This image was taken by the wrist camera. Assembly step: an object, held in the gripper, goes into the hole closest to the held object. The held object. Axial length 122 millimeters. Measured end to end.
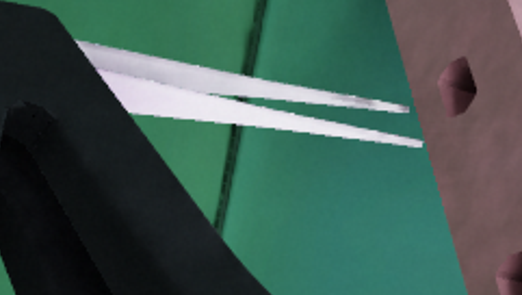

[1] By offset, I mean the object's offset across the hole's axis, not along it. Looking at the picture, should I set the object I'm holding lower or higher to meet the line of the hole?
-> higher
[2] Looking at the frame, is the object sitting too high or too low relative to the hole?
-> Too low
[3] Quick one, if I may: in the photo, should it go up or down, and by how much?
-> Up, 6 mm
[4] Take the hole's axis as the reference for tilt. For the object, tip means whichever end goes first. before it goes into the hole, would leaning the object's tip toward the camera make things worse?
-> no
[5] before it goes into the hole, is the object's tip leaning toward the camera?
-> no
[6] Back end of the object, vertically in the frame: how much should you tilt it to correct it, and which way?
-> 5°, up
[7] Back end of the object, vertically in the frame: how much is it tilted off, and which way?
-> 5°, down
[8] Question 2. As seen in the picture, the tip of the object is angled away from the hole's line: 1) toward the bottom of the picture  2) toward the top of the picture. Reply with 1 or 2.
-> 2
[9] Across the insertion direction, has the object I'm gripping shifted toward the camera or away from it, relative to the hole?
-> It has shifted toward the camera.
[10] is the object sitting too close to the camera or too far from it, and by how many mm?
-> too close to the camera, 2 mm
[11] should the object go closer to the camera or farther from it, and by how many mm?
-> farther from the camera, 2 mm
